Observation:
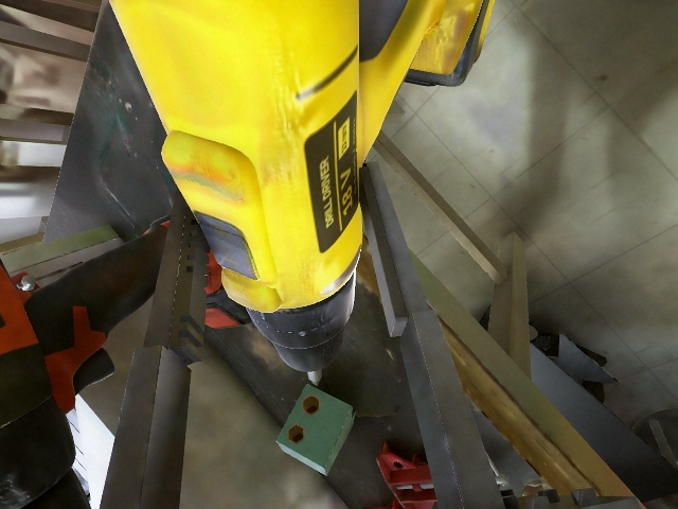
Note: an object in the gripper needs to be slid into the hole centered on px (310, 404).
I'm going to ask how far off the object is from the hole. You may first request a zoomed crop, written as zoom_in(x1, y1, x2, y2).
zoom_in(260, 340, 370, 450)
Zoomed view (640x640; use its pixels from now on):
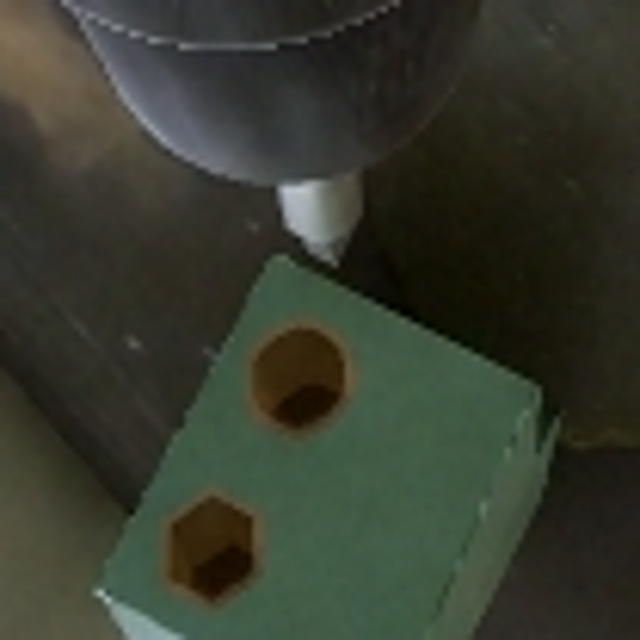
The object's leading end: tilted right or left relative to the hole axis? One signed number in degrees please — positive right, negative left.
0
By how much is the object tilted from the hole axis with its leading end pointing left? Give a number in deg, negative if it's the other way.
0
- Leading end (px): [333, 258]
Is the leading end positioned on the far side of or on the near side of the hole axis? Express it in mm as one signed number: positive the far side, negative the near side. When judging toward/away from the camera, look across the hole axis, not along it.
-5
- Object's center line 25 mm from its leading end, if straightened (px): [319, 184]
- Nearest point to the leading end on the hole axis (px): [264, 236]
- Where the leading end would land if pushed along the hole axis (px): [357, 396]
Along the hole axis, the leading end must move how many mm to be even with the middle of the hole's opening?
Unclear at this size: about 30 to 65 mm. A closer look would settle it.
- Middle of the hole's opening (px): [298, 376]
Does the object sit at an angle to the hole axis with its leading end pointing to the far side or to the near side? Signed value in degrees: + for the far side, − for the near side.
0
